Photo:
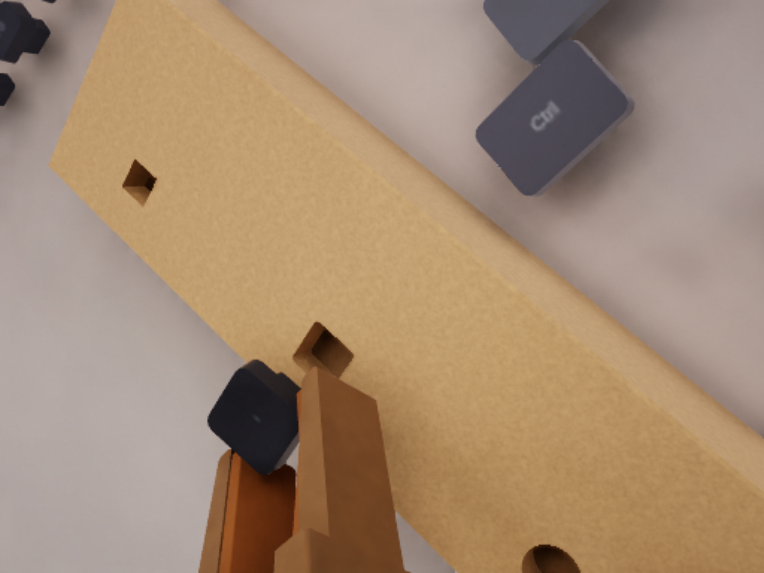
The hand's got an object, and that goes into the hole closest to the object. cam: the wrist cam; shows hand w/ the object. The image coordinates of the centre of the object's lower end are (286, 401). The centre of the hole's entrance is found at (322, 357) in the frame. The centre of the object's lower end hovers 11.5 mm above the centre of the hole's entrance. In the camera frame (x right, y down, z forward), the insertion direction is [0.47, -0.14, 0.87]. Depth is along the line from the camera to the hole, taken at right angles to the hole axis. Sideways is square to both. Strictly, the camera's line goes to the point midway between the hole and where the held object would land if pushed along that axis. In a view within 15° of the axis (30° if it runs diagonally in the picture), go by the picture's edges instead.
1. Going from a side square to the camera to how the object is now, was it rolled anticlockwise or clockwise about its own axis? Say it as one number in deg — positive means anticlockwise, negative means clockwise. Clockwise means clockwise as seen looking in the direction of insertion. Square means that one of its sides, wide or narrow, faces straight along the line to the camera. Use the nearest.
20.6

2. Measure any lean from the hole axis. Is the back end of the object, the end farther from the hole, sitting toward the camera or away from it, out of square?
Toward the camera

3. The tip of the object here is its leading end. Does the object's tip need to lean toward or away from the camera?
It needs to lean toward the camera.

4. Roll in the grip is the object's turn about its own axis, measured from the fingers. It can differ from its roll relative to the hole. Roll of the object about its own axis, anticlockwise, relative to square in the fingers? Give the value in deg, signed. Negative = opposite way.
11.1

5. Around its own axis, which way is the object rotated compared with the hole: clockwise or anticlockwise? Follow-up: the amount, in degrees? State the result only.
0.2° anticlockwise

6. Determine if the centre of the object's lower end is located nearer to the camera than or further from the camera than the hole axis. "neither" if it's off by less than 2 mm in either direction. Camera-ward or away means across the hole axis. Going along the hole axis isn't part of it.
further

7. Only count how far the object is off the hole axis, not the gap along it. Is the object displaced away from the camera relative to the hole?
Yes

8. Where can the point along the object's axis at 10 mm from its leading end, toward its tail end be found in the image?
(257, 418)

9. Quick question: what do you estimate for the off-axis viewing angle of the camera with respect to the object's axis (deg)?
35.7

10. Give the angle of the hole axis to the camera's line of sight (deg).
35.3

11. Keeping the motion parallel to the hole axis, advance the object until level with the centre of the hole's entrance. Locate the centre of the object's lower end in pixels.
(319, 385)
